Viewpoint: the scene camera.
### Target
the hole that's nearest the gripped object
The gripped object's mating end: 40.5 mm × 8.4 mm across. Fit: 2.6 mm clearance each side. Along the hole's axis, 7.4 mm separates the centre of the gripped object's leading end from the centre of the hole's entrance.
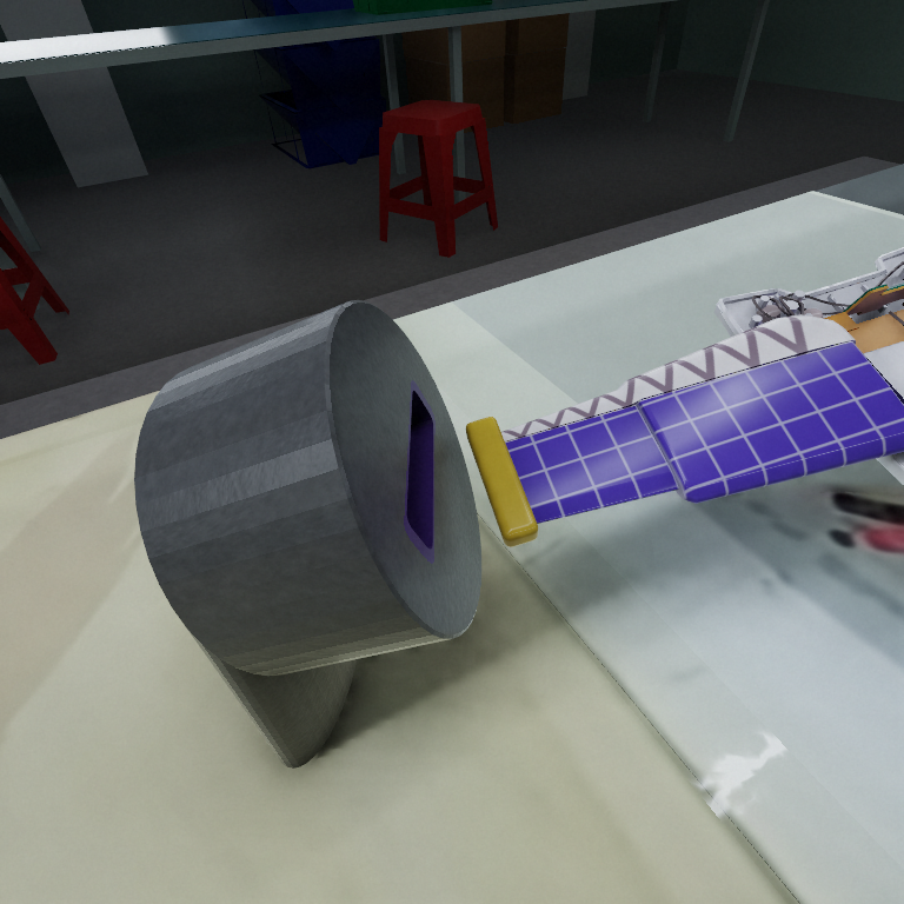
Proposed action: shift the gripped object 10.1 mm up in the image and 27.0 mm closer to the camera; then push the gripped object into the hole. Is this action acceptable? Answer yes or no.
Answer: No. Tilt the gripped object's tail end 17.5° closer to the camera, pivoting on its leading end. Turn it 15.5° clockwise, as seen from its tail end. Then make that move, and guide it straight in.
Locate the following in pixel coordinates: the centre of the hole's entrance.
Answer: (421, 463)
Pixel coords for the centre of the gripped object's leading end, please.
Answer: (483, 483)
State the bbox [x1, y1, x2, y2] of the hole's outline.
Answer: [406, 386, 433, 553]
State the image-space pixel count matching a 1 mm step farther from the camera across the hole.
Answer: 1.3
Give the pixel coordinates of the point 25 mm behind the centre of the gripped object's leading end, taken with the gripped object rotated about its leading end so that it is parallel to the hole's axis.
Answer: (566, 459)
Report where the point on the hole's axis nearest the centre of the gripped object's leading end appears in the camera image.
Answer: (448, 454)
